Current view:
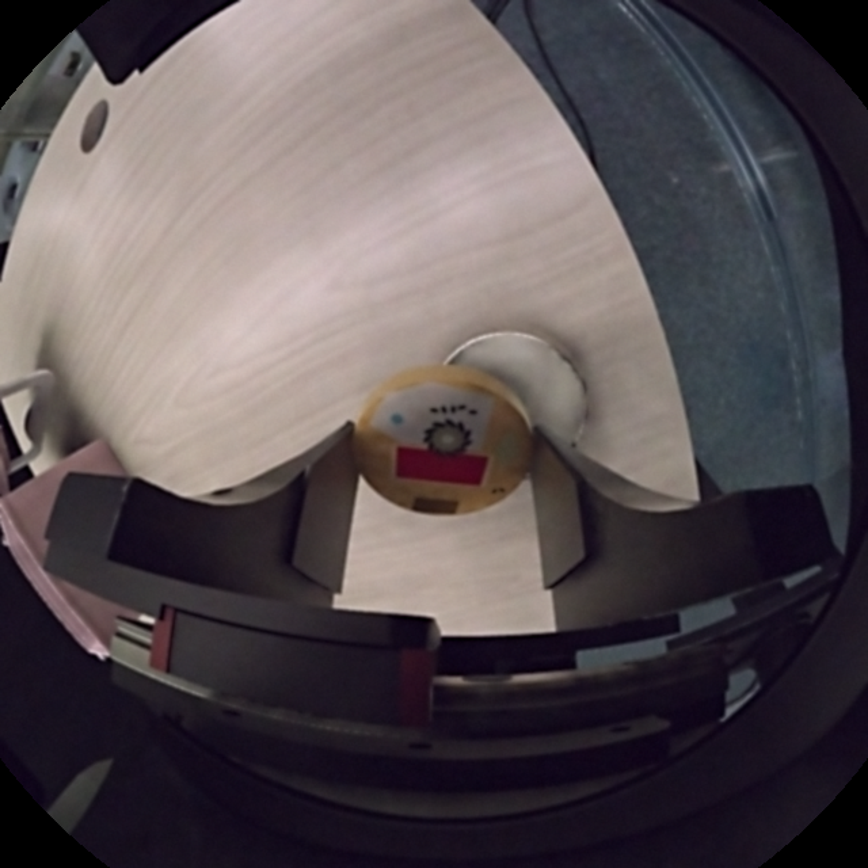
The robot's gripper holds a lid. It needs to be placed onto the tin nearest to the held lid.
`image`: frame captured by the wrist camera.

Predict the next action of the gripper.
Tilt the lid's back end 11 degrees left and 12 degrees closer to the camera, pivoting on its leading end. Move the lid 22.0 mm right and 14.4 mm closer to the camera. Then slide it straight on.
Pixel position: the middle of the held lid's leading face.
[443, 443]
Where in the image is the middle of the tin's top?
[507, 412]
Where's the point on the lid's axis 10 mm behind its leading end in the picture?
[442, 460]
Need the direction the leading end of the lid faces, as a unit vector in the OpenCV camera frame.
[0.04, -0.62, 0.78]
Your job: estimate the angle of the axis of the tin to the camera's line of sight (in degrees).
21 degrees
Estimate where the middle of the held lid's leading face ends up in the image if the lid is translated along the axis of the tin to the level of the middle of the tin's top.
[448, 430]
